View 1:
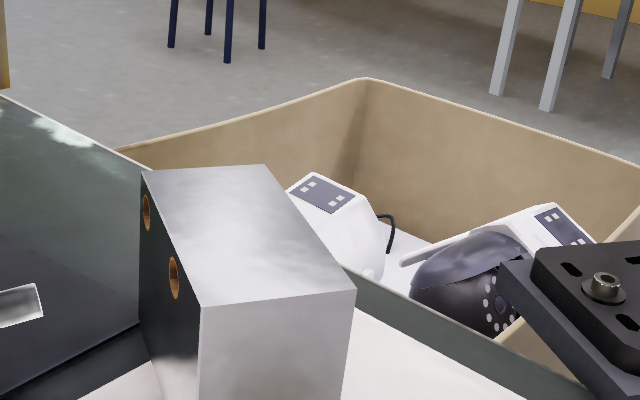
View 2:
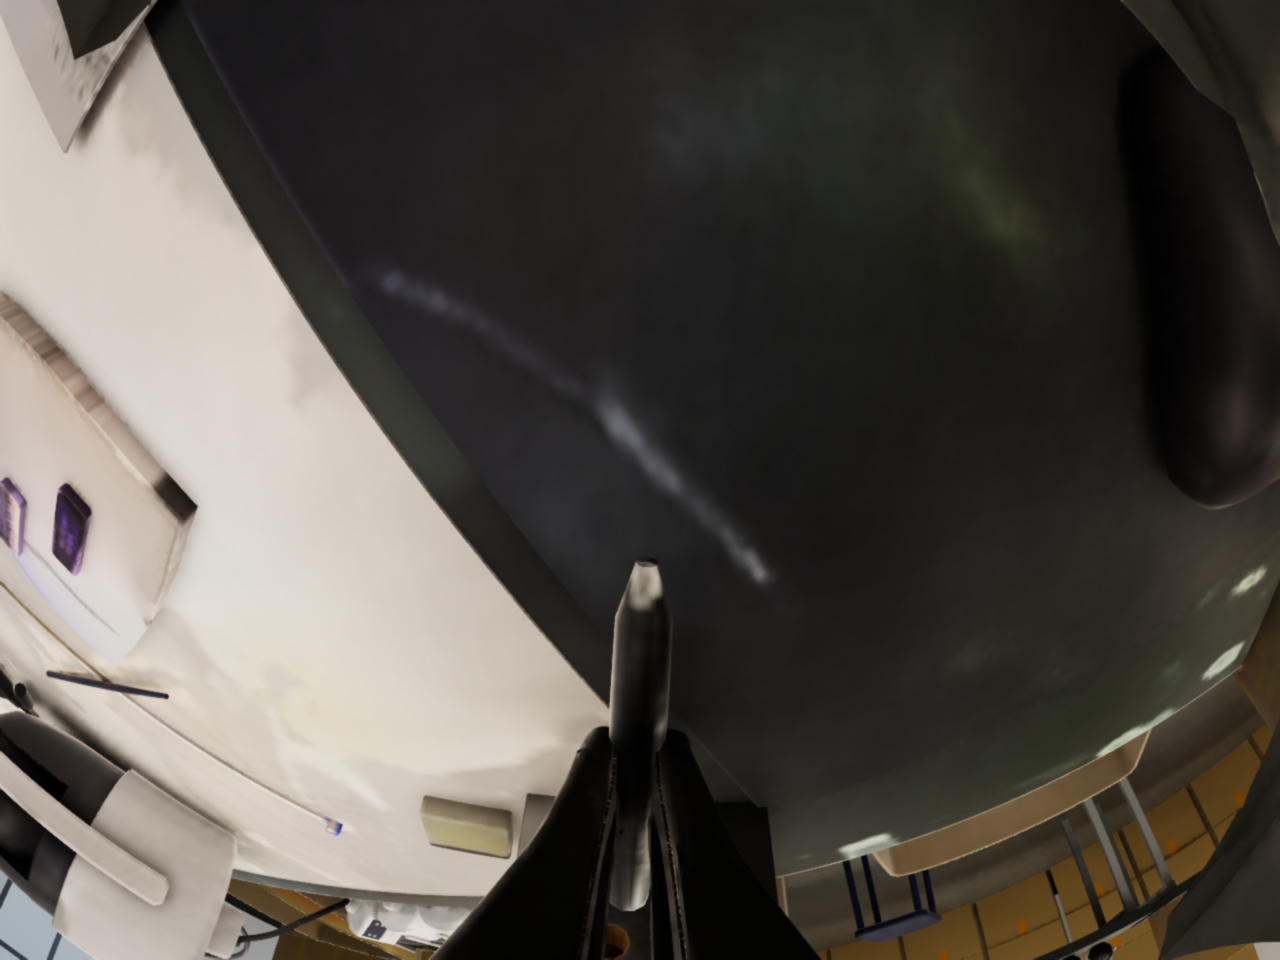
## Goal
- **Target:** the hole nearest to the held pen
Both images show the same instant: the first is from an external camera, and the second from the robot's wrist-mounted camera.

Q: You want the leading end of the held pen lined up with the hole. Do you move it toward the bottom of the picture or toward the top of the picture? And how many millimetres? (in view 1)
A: Up, 2.0 mm

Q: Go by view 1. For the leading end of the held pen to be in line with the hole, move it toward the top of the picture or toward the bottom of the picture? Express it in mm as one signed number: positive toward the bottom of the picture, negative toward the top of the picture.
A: -2.0

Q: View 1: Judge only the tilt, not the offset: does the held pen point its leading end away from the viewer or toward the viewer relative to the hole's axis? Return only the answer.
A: Toward

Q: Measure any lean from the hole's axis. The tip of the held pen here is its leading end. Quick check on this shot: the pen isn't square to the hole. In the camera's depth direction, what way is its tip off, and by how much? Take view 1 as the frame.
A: Toward the camera, 5.7°

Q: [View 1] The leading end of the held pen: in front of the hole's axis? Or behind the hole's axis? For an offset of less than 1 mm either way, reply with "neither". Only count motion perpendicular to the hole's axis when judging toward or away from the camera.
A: Behind

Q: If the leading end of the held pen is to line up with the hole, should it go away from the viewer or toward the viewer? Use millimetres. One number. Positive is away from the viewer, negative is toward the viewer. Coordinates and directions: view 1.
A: -6.2
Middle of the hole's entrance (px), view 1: (173, 277)
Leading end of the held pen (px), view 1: (38, 299)
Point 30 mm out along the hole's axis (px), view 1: (61, 289)
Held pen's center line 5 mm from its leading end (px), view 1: (19, 304)
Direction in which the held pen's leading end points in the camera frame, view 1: [0.93, -0.24, 0.29]
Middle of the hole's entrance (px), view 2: (608, 942)
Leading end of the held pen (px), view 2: (627, 894)
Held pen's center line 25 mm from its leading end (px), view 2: (631, 840)
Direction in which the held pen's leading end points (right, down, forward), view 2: [-0.04, 0.94, 0.34]
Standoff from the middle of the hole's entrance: 35.4 mm
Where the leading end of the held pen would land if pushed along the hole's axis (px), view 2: (623, 927)
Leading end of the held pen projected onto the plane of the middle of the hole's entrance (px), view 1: (169, 285)
